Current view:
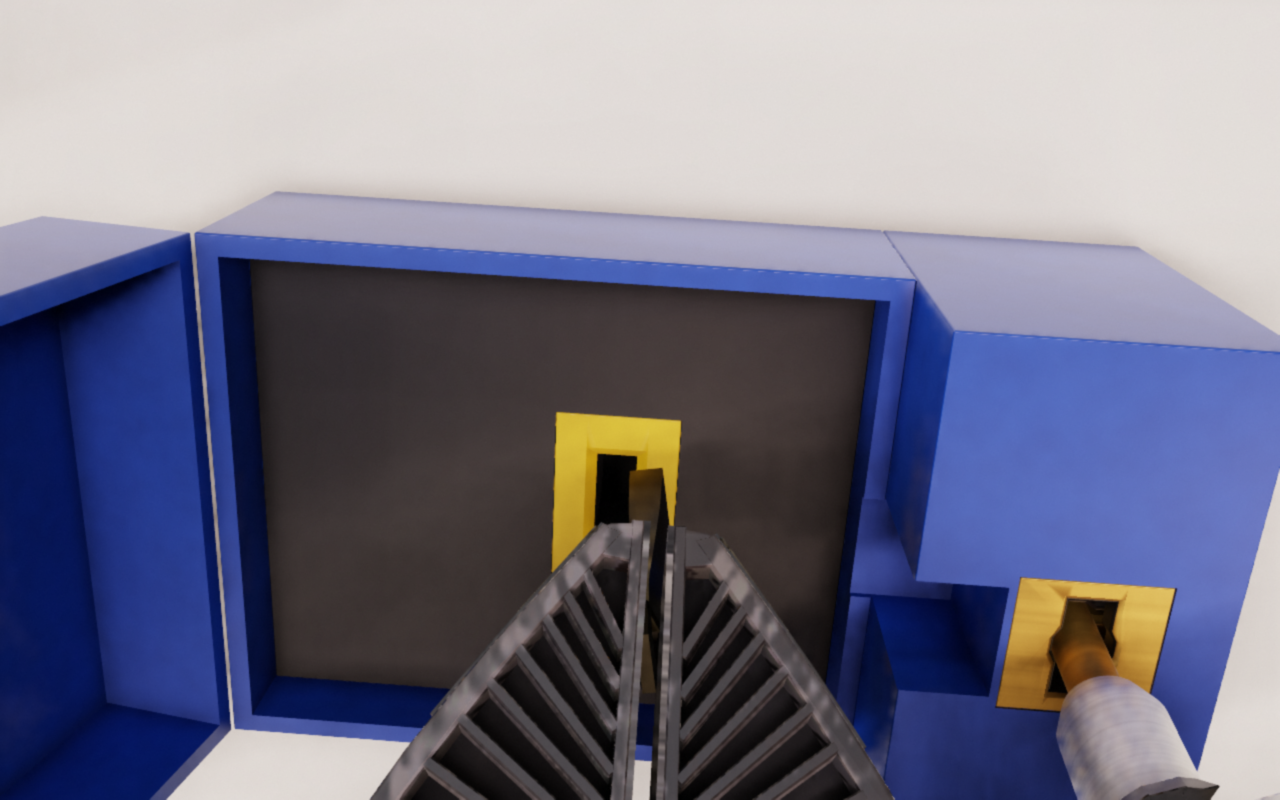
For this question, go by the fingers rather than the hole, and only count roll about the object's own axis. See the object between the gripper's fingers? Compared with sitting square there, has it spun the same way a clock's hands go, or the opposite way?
It has spun the opposite way to a clock's hands, by 10°.
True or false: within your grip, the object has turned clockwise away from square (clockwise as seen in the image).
False
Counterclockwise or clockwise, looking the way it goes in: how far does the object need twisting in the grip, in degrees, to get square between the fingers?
clockwise, 10 degrees
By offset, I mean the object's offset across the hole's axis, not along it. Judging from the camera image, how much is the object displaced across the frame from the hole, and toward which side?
5.2 mm toward the right
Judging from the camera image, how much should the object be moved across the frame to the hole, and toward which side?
5.2 mm toward the left
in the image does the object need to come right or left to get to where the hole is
left
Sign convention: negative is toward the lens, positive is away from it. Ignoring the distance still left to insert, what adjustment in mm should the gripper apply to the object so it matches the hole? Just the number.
5.4
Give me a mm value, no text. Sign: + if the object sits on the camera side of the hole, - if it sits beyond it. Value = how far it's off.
5.4
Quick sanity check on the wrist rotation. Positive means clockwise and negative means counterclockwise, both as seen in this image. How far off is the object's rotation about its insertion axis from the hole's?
-10°
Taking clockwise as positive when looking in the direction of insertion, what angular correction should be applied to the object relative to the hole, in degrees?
10°
